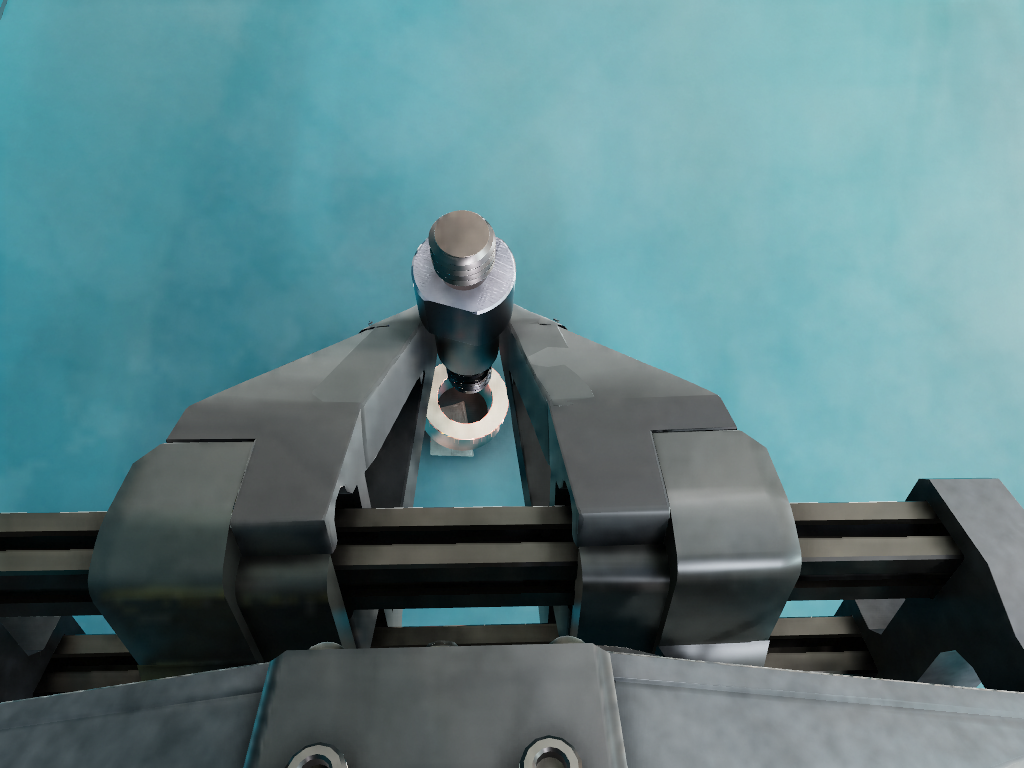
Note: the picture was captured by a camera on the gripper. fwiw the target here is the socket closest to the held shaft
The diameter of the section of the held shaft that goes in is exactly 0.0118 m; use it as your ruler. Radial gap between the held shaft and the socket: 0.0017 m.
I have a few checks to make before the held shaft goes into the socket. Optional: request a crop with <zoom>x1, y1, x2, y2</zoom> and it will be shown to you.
<zoom>380, 270, 580, 470</zoom>
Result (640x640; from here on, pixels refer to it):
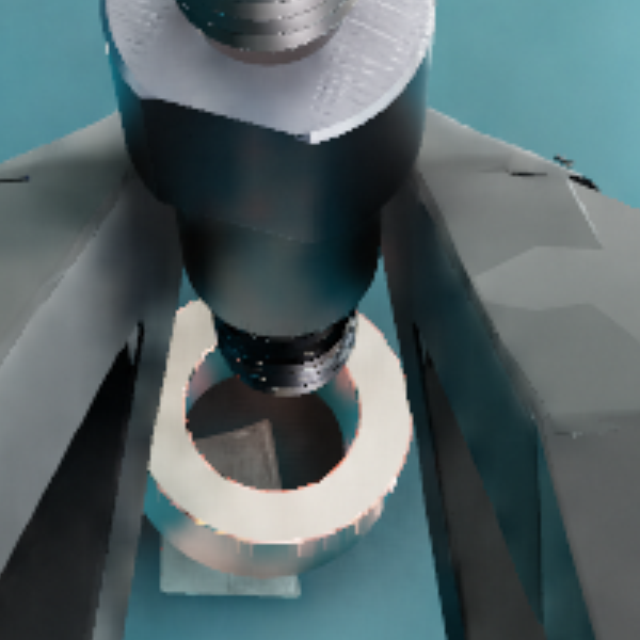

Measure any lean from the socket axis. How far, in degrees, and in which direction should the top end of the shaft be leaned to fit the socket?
6° to the right

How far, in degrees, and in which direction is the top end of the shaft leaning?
6° to the left
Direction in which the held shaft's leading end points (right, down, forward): [-0.04, 0.35, 0.93]

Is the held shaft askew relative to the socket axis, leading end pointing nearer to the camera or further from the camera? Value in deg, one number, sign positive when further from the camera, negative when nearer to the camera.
+4
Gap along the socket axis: 11.1 mm
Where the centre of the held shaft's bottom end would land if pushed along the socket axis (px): [274, 388]
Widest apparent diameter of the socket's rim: 174 px
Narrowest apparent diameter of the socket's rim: 160 px
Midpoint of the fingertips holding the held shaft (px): [281, 156]
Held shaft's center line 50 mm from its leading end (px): [271, 40]
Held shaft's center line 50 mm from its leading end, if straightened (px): [370, 15]

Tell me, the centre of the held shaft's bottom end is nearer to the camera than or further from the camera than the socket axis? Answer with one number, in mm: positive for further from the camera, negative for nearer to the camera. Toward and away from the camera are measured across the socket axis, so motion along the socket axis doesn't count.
+1.9
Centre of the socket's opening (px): [272, 408]
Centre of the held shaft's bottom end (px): [287, 338]
